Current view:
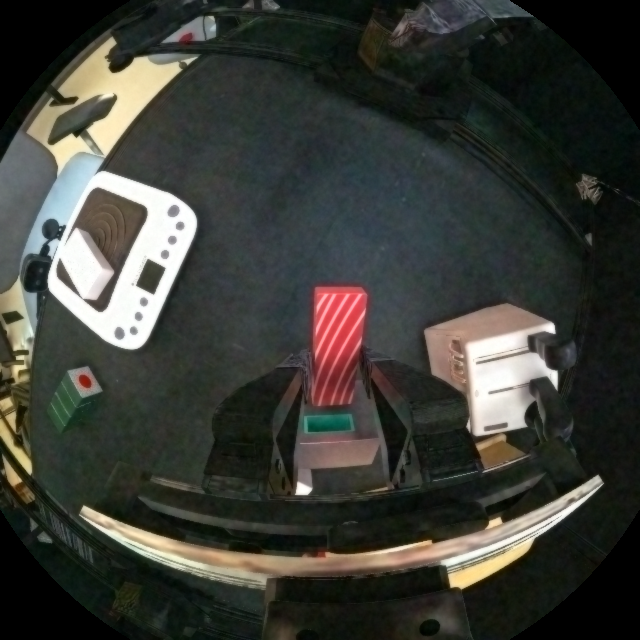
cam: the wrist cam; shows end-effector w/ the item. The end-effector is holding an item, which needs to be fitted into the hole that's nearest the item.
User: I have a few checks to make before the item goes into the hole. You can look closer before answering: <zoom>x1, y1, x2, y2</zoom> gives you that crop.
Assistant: <zoom>200, 250, 460, 510</zoom>
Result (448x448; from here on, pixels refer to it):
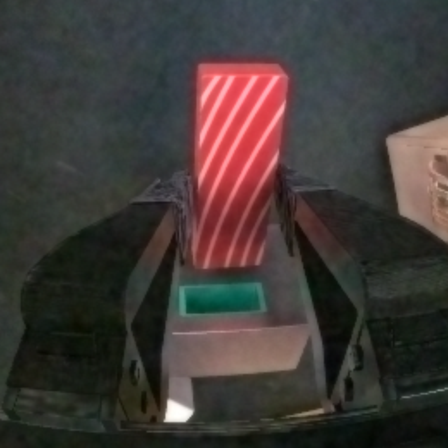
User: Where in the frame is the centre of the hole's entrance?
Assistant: (222, 299)
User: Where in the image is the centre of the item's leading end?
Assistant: (226, 258)
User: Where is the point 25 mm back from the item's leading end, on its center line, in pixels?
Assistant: (231, 207)
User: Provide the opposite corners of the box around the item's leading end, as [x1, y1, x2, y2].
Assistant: [191, 247, 261, 270]
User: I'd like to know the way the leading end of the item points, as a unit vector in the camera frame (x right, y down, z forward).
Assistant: [-0.04, 0.89, 0.46]
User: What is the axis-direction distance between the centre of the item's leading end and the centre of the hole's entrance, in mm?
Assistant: 8.7
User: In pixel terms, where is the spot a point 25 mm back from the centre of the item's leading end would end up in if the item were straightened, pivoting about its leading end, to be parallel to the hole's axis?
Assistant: (230, 210)
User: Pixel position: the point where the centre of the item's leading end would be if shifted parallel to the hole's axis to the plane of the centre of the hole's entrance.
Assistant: (225, 272)
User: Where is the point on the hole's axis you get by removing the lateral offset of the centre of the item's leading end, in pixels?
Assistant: (223, 285)
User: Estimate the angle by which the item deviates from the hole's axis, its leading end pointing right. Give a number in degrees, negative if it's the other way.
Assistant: 0
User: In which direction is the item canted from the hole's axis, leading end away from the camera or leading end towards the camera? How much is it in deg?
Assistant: 4° towards
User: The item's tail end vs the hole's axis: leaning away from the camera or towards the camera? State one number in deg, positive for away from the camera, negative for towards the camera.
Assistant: 4
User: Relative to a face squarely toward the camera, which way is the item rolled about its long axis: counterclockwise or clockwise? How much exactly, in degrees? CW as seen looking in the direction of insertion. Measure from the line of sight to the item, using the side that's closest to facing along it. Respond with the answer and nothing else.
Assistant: 12° counterclockwise
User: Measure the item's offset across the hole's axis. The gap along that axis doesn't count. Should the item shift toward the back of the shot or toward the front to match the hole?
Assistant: Toward the front
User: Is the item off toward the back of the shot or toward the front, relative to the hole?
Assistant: Toward the back
